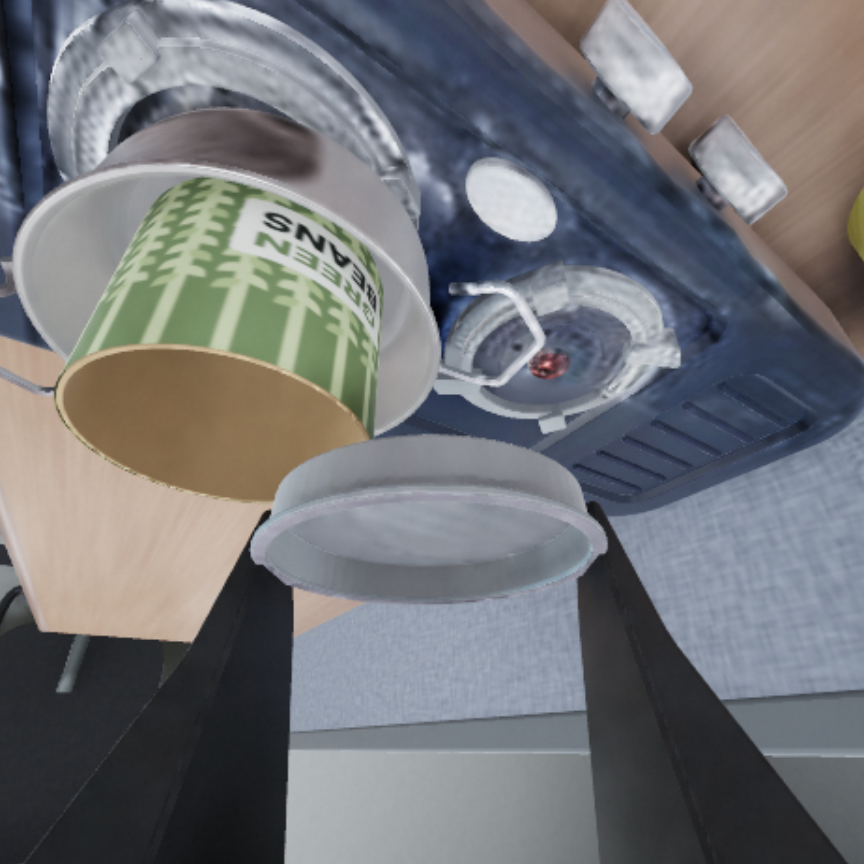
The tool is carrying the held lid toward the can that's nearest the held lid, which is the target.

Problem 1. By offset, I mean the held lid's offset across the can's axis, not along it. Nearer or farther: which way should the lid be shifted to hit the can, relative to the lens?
Farther
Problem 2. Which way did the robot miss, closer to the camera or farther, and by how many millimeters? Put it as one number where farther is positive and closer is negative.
-15 mm
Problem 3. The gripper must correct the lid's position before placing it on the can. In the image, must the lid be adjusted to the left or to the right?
To the left
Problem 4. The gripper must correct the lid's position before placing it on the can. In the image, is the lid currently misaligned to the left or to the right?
To the right
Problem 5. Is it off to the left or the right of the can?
right
